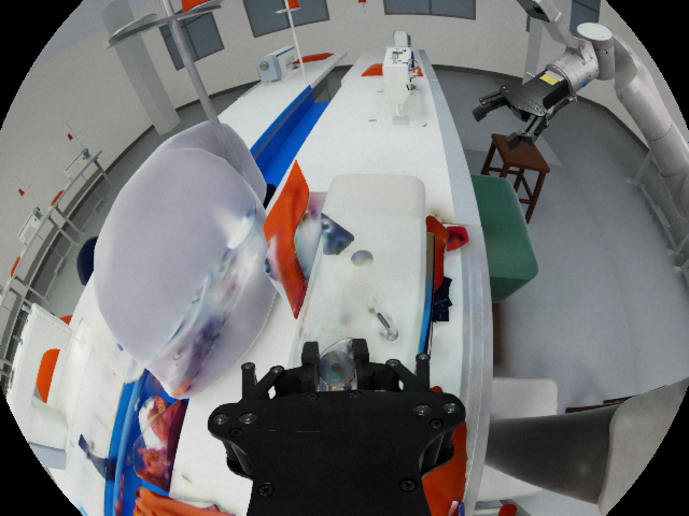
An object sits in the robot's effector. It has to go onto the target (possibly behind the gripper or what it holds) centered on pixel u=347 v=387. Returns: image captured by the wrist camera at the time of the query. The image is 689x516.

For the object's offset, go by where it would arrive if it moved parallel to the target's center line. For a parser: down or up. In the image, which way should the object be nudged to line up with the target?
down
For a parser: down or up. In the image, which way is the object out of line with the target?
up
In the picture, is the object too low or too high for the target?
It's too high in the picture.
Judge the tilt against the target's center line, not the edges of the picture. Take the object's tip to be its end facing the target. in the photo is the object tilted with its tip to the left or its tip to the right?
left
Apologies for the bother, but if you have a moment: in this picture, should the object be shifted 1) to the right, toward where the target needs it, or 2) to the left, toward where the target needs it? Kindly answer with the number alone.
1
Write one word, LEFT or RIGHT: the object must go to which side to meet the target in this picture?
RIGHT
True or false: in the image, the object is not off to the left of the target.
False
